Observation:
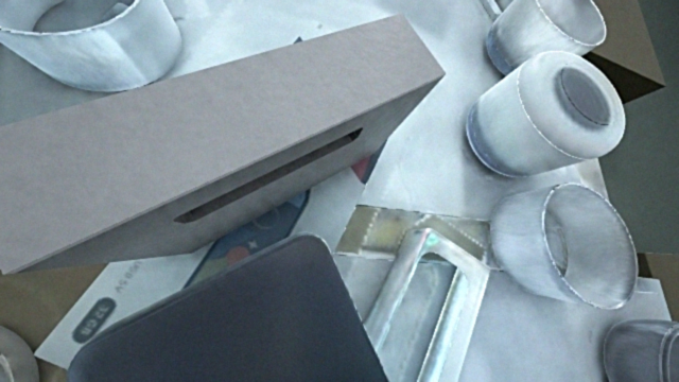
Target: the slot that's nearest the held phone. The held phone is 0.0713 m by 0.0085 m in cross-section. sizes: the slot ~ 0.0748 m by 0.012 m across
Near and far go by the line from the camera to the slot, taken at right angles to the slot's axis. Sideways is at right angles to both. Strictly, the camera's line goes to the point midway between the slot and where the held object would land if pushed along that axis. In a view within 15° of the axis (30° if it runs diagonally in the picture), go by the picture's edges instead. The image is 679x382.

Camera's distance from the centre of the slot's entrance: 8.0 cm
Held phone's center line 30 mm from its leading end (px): (254, 361)
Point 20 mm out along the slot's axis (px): (310, 215)
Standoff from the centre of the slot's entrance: 0.0205 m
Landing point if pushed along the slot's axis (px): (183, 218)
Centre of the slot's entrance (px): (283, 171)
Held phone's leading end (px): (213, 275)

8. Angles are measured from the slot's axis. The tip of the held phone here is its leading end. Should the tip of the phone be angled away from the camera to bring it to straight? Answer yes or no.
yes

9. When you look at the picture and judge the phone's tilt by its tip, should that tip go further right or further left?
The tip should go further left.

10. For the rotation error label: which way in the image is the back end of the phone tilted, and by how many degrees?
Left, 4.5°
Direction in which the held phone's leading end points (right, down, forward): [-0.41, -0.91, -0.02]
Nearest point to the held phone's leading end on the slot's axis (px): (311, 216)
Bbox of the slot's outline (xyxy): [169, 125, 364, 224]
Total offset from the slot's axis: 0.0352 m
